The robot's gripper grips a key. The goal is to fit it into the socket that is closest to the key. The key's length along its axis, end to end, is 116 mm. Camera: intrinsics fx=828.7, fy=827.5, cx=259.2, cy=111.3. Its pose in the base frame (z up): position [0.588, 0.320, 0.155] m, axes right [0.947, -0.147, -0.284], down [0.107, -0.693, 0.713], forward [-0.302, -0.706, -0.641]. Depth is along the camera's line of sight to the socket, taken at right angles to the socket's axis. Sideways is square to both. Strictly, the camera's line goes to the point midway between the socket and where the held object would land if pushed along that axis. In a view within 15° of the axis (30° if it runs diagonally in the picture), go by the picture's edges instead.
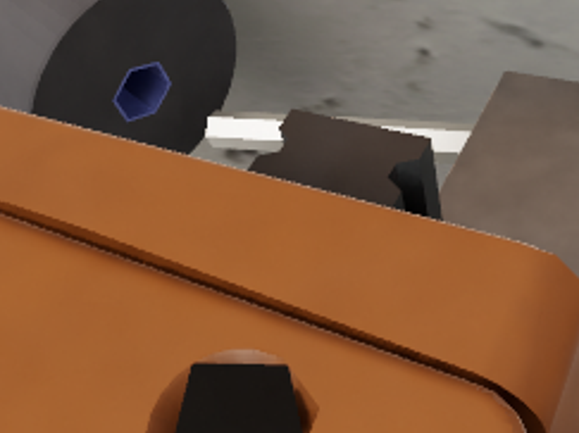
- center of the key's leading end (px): [213, 128]
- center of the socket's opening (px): [142, 91]
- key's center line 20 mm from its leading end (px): [311, 133]
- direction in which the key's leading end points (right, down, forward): [-0.92, -0.04, 0.39]
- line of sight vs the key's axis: 64°
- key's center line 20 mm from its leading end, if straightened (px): [285, 180]
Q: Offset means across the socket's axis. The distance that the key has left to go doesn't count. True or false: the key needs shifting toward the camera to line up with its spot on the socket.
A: True
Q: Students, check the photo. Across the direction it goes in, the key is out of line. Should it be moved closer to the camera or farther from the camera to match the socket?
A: Closer
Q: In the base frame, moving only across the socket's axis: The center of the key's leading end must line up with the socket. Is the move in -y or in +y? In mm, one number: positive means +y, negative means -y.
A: +6.4
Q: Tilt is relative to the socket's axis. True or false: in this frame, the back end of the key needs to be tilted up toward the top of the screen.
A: False
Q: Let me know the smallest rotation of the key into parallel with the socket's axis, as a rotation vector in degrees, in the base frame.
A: [3, -30, -6]
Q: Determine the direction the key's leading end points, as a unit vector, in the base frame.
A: [-0.99, -0.11, -0.01]
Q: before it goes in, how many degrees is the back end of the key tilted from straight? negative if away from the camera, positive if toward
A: -7°
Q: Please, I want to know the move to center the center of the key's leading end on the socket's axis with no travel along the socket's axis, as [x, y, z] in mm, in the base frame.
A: [-2.9, 6.4, 4.9]
